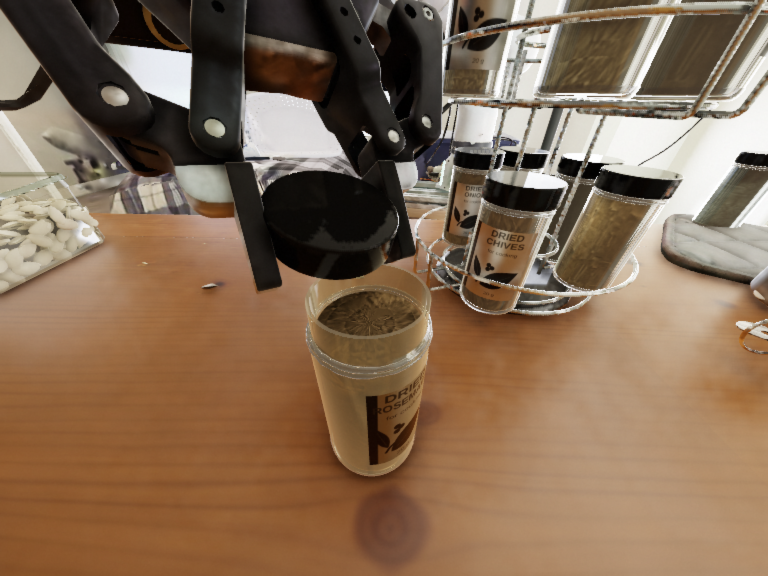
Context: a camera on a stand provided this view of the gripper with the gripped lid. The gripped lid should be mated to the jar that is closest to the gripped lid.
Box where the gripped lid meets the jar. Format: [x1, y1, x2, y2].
[160, 130, 490, 460]
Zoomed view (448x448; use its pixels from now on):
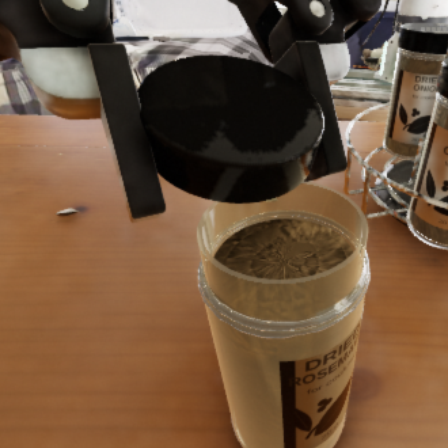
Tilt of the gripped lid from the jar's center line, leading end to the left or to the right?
left
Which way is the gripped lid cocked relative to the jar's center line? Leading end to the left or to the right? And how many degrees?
10 degrees left
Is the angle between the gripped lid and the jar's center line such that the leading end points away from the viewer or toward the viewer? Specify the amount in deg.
17 degrees away
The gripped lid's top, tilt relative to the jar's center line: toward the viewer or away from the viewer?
toward
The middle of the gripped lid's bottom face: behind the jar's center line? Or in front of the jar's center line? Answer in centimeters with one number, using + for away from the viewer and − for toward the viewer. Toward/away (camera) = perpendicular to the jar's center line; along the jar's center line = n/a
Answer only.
2.35
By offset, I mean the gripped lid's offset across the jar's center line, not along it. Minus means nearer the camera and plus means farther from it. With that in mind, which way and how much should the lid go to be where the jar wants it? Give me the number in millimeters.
-23.5 mm
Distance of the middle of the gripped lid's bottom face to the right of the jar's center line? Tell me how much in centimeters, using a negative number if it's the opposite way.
-1.10
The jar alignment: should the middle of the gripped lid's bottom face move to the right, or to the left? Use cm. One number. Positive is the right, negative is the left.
1.10
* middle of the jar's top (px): (283, 221)
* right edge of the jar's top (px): (365, 215)
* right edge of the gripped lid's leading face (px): (312, 147)
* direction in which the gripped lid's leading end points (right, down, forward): [-0.23, 0.62, 0.75]
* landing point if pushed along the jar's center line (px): (237, 177)
